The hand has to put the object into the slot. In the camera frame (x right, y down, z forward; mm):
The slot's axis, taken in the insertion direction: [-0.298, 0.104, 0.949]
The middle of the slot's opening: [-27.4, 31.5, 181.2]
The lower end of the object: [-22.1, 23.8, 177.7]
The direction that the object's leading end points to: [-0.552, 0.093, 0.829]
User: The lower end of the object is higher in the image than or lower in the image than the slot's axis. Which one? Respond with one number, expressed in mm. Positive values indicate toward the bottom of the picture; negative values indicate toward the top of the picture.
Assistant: -7.3

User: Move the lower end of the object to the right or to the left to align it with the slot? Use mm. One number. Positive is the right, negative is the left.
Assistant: -3.8

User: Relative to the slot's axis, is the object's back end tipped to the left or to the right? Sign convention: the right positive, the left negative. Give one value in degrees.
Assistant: 16
